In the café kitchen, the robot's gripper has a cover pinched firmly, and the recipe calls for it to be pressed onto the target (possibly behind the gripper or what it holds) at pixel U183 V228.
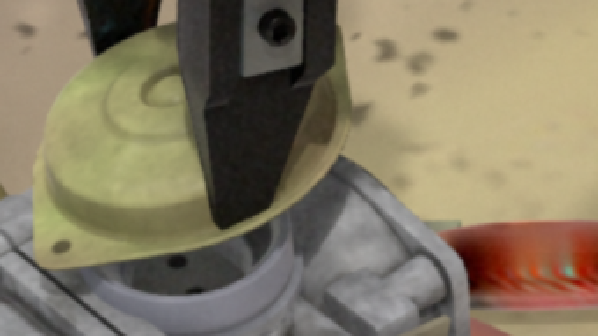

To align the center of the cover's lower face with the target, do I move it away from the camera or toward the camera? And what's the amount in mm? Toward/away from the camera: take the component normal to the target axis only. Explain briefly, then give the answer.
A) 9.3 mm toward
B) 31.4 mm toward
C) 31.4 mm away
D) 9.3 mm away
Leading end at (191, 143), target at (183, 228)
Gap along the axis ≈ 9.5 mm
Pushed straight on, it lands at (196, 189)
Its miss has a component of 37.9 px away from the camera
Scale that way ≈ 4.07 px/mm
Offset = 37.9 / 4.07 = 9.3 mm
=> A

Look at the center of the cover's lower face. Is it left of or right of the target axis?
Right

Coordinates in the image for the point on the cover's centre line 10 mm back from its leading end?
(174, 95)

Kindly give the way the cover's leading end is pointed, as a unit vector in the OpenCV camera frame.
[0.29, 0.74, 0.61]

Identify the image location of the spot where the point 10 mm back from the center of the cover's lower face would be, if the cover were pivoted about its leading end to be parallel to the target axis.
(186, 94)
